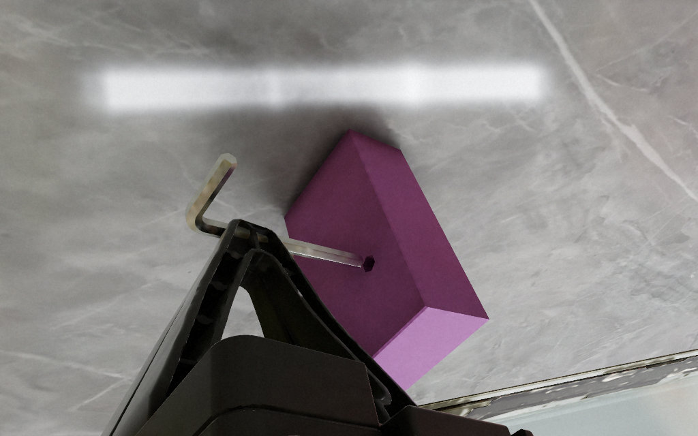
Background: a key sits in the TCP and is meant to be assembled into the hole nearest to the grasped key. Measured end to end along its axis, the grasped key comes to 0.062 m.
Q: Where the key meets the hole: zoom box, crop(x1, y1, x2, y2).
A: crop(260, 180, 400, 320)
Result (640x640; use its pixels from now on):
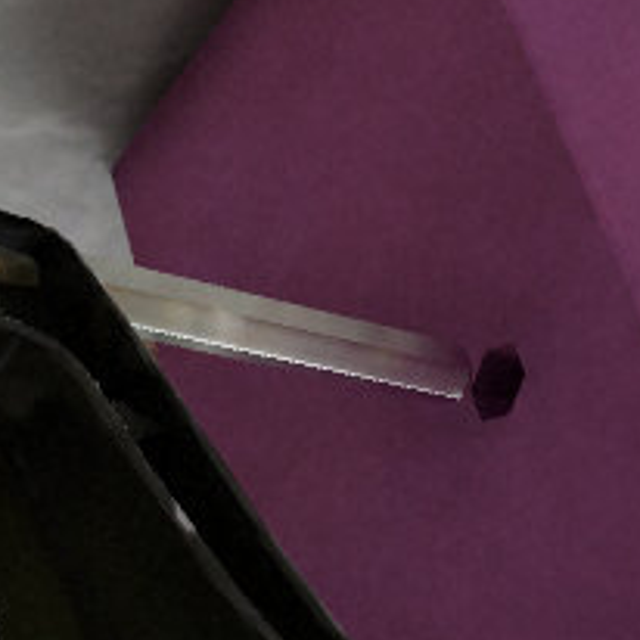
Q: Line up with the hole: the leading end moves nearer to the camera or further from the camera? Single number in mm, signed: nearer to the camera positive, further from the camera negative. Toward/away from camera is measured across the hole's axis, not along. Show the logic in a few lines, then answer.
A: Leading end at x=456, y=375, hole at x=497, y=382
Gap along the axis ≈ 3.5 mm
Pushed straight in, it lands at x=494, y=384
Its miss has a component of 1.9 px further from the camera
Scale that way ≈ 8.5 px/mm
Offset = 1.9 / 8.5 = 0.2 mm
So: 0.2
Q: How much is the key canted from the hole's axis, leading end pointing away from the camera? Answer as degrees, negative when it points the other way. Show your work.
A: Leading end at x=456, y=375
30 mm back along its center line: x=112, y=291
If it were straight, that would be at x=93, y=287
The difference has a component of 18.4 px nearer to the camera
At about 7.46 px/mm, that's 18.4 / 7.46 = 2.5 mm
Its back end leans asin(2.5 / 30) = 5° that way, so its leading end points further from the camera
So: 5
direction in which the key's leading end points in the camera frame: [0.74, 0.23, 0.63]
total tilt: 5 deg
